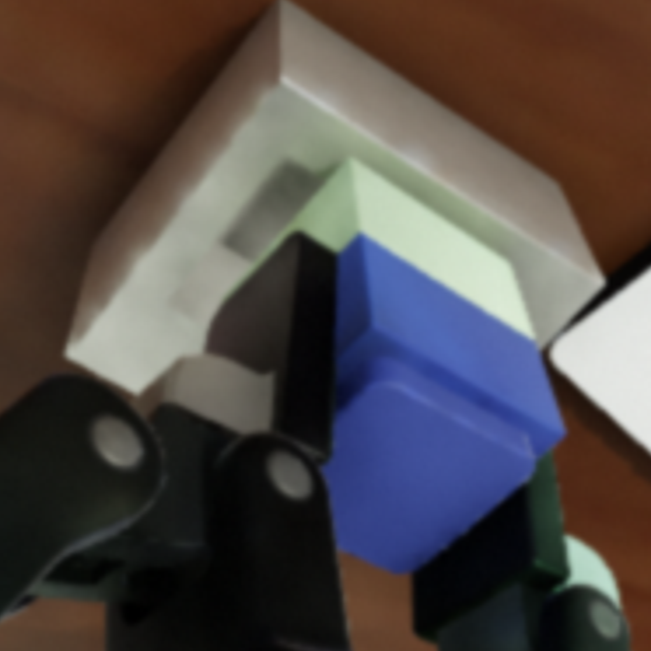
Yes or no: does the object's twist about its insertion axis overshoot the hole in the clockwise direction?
Yes
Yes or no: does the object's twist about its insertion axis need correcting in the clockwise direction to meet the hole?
No
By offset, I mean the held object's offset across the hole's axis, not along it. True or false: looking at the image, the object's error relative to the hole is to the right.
True
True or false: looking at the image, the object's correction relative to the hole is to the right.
False
